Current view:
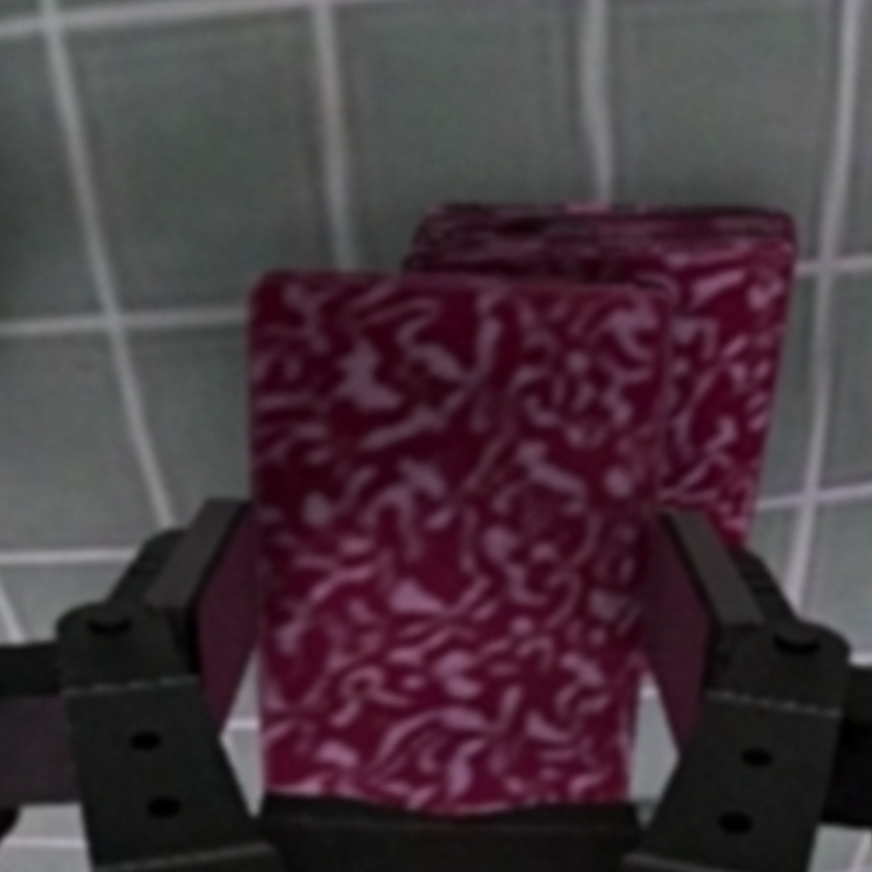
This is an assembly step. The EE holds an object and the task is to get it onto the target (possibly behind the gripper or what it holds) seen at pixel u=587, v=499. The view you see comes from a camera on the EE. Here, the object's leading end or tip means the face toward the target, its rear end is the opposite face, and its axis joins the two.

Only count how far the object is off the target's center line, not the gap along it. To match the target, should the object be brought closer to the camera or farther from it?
Farther
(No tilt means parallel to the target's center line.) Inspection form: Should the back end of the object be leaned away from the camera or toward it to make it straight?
The back end should be leaned 19° away from the camera.
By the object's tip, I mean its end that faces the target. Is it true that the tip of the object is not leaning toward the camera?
Yes
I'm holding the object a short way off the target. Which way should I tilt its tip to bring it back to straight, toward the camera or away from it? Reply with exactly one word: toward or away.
toward
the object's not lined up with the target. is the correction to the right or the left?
to the right
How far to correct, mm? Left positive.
-21.8 mm
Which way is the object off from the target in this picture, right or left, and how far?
Left, 21.8 mm
